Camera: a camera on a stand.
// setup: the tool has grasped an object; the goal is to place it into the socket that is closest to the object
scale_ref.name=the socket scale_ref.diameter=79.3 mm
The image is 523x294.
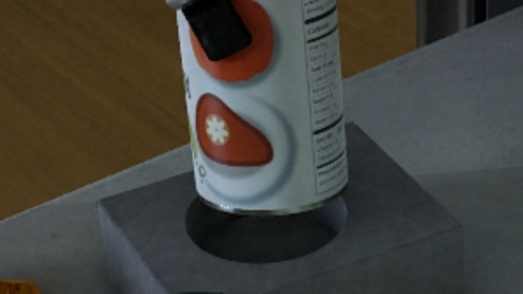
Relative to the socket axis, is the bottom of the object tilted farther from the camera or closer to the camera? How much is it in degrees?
Closer, 11°

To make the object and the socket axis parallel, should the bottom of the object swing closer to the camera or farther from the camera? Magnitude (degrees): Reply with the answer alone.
Farther, 11°

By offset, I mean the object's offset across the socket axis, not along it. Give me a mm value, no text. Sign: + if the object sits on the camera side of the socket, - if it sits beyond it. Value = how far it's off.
-7.3

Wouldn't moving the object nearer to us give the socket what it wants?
Yes

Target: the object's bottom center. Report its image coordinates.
(272, 187)

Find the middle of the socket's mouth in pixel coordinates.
(265, 215)

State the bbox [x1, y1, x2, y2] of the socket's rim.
[185, 171, 346, 263]

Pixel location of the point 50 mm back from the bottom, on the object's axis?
(264, 88)

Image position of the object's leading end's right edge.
(349, 181)

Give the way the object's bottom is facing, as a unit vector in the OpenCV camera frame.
[0.05, 0.89, 0.45]

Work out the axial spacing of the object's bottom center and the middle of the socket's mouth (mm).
10.8 mm

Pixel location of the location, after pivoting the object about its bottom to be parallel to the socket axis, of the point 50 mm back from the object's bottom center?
(264, 96)

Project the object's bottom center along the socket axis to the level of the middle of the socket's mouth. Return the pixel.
(274, 206)
